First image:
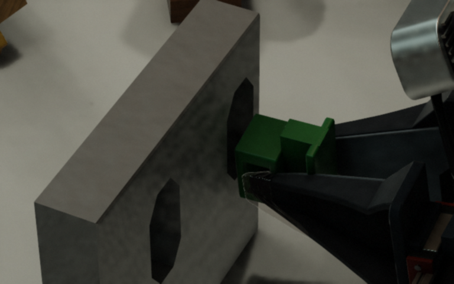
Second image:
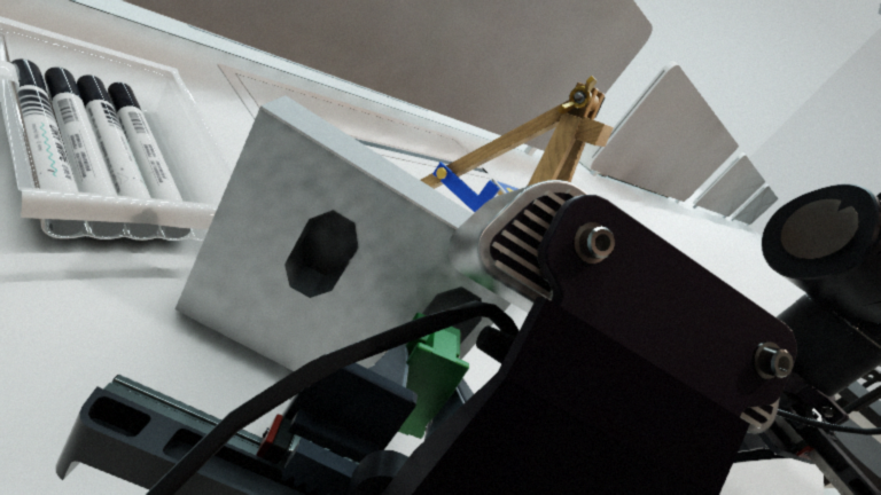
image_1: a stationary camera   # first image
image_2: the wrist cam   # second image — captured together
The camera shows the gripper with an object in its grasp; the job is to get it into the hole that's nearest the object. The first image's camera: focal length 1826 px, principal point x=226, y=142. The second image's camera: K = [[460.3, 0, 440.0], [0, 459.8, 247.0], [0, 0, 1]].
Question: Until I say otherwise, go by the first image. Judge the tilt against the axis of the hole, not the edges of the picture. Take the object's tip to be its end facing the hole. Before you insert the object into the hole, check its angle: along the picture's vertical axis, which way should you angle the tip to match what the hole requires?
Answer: Up

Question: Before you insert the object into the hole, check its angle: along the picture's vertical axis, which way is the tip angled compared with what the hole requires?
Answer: Down

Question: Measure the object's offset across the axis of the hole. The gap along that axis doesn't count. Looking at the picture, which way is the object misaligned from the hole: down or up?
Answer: Down

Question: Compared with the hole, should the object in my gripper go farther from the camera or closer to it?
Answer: It should go closer to the camera.

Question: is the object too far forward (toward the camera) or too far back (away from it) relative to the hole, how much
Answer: too far back, 4 mm

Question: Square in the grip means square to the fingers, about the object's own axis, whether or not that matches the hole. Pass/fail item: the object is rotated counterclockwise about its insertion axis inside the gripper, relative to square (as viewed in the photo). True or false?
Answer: True

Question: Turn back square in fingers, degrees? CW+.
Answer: +6°
